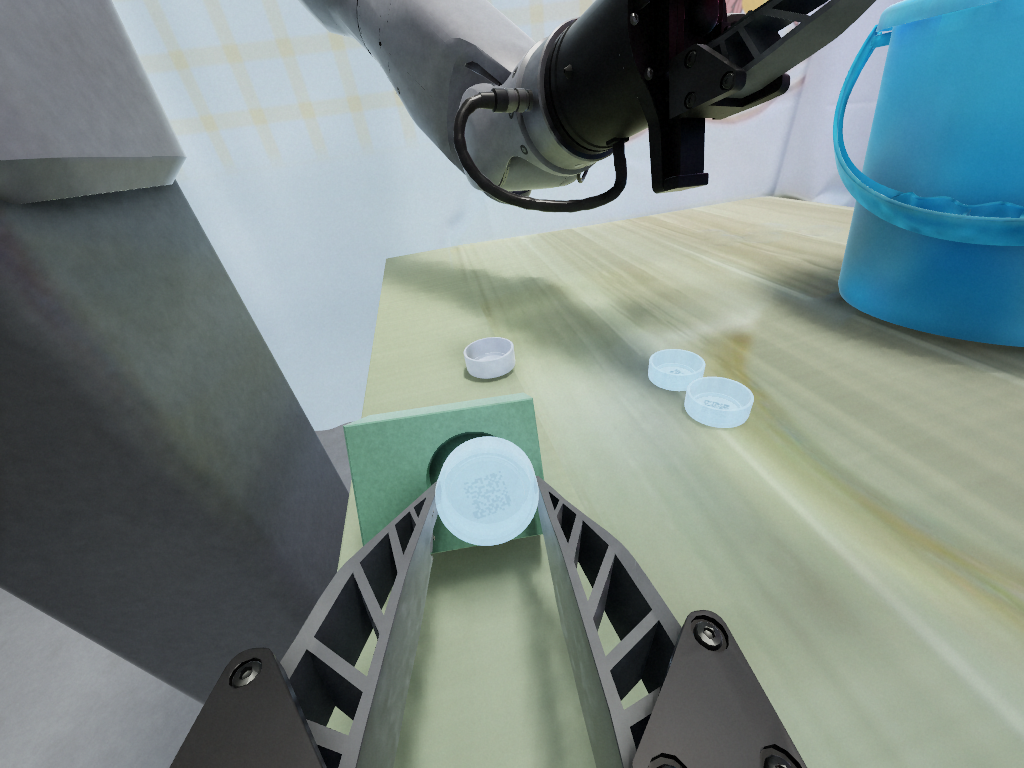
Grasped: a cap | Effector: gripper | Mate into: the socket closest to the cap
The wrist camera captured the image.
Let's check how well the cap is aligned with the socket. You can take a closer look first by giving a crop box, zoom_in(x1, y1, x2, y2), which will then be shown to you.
zoom_in(390, 380, 590, 580)
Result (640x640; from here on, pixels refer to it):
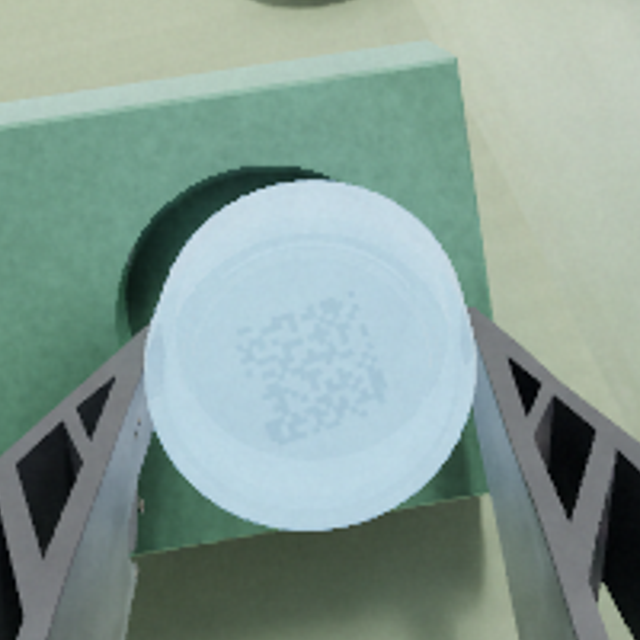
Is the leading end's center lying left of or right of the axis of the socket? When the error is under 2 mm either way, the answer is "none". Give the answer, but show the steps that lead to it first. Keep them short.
Leading end at (312, 328), socket at (268, 314)
Gap along the axis ≈ 5.3 mm
Pushed straight in, it lands at (312, 314)
Its miss has a component of 44.2 px right
Scale that way ≈ 9.06 px/mm
Offset = 44.2 / 9.06 = 4.9 mm
=> right
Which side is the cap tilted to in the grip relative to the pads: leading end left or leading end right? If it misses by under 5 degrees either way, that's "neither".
neither
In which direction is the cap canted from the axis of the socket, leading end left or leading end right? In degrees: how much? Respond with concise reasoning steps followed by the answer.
Leading end at (312, 328)
10 mm back along its center line: (311, 368)
If it were straight, that would be at (314, 360)
The difference has a component of 2.2 px left
At about 10.23 px/mm, that's 2.2 / 10.23 = 0.2 mm
Its tail end leans asin(0.2 / 10) = 1° that way, so its leading end points right
=> right, 1 degree
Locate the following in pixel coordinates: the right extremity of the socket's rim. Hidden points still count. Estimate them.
(417, 315)
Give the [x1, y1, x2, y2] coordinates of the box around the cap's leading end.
[158, 179, 464, 473]
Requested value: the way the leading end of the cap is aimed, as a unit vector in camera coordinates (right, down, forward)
[-0.05, -0.12, 0.99]
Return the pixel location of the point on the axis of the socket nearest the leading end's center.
(266, 328)
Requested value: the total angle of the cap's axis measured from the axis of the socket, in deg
5 degrees
